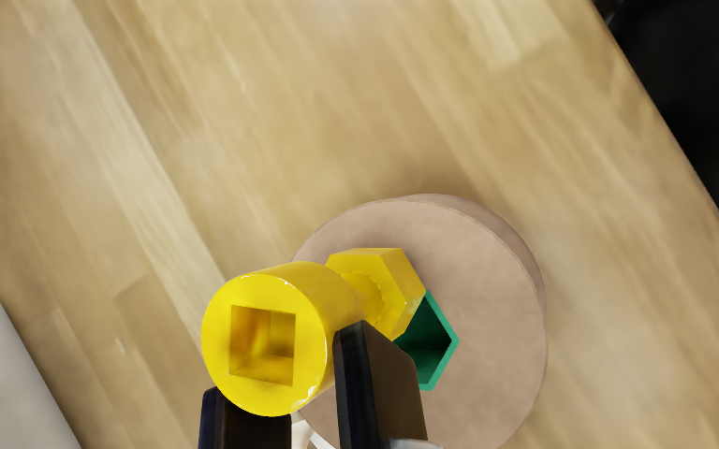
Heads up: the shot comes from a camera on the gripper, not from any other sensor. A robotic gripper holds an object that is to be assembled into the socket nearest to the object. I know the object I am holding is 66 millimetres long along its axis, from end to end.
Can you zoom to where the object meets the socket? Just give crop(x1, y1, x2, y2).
crop(220, 70, 560, 410)
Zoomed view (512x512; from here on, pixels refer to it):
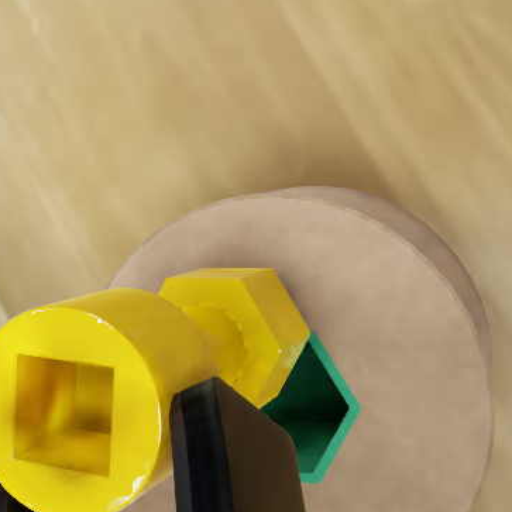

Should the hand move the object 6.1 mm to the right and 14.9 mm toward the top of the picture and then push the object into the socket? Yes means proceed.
No. That move goes the wrong way. Swing the object's back end 6 deg to the right, pivoting on its leading end. Shift the object 6.1 mm to the right and 14.9 mm toward the bottom of the picture. Then push it straight in.
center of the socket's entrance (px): (272, 406)
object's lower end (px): (240, 331)
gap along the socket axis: 2.0 mm
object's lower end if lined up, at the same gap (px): (270, 408)
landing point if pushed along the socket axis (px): (242, 329)
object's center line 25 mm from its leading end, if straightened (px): (203, 357)
